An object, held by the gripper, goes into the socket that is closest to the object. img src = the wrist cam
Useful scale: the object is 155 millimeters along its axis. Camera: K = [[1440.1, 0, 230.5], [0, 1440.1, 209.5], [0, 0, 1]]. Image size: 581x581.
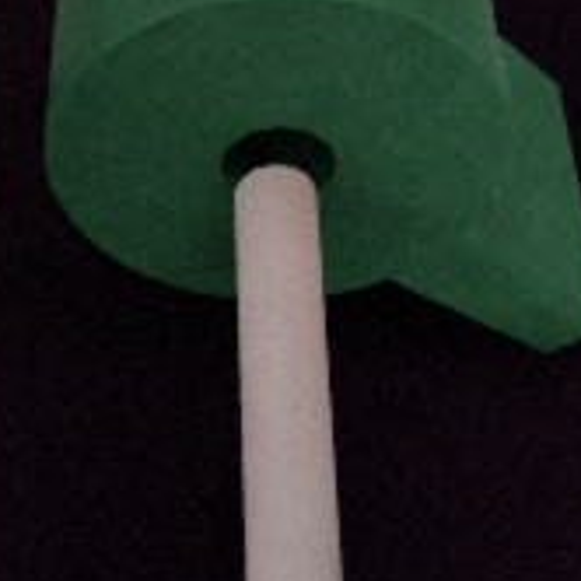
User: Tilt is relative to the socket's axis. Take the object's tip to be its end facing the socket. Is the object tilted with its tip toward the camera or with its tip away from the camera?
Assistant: It's tilted 7° with its tip toward the camera.
